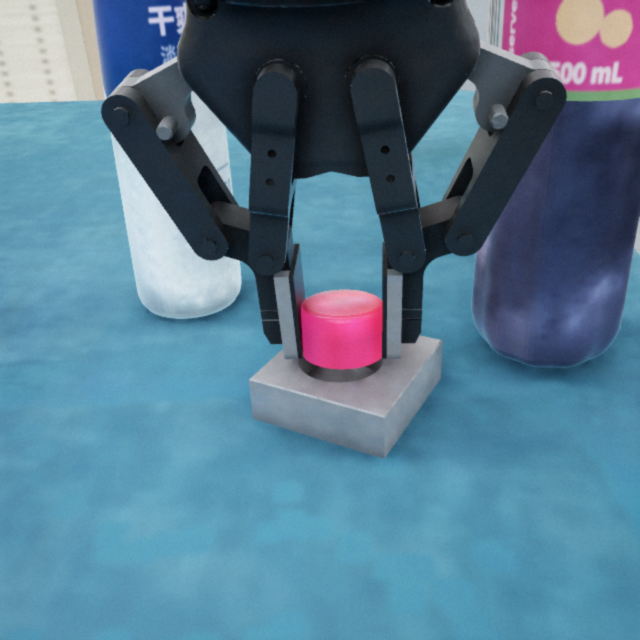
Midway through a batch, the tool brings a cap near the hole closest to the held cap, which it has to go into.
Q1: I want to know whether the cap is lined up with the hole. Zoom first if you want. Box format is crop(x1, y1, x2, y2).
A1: crop(280, 270, 450, 440)
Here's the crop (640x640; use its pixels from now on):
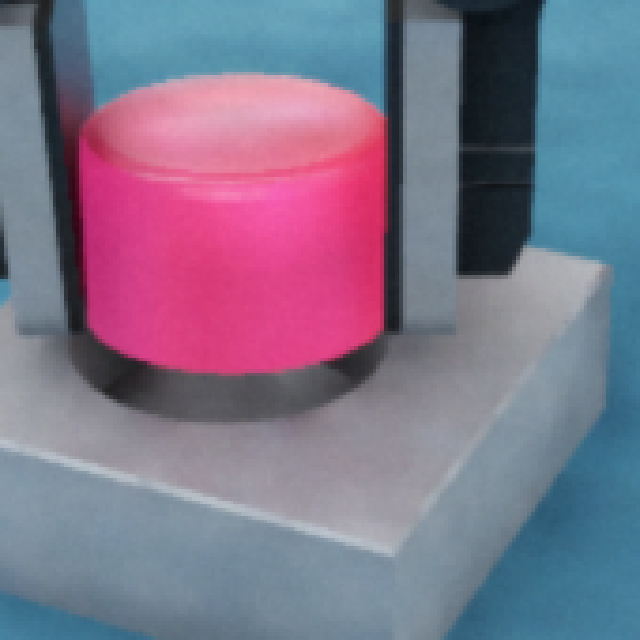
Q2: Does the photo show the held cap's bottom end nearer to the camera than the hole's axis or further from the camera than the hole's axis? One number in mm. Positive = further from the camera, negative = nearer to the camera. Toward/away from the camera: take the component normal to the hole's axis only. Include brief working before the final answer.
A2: Leading end at [238, 305], hole at [227, 333]
Gap along the axis ≈ 4.5 mm
Pushed straight in, it lands at [239, 345]
Its miss has a component of 11.6 px nearer to the camera
Scale that way ≈ 5.36 px/mm
Offset = 11.6 / 5.36 = 2.2 mm
Answer: -2.2
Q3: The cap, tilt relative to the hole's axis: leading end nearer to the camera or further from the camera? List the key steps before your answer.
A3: If it were straight, the cap would be seen about 59° from end-on
It's seen about 65° from end-on
Its top leans 65 - 59 = 6° further from the camera, so its leading end points nearer to the camera
Answer: Nearer
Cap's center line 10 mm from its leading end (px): [236, 210]
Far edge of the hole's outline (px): [226, 253]
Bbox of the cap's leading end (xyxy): [85, 244, 391, 373]
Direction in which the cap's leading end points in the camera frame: [0.03, 0.93, 0.38]
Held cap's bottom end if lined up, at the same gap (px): [226, 294]
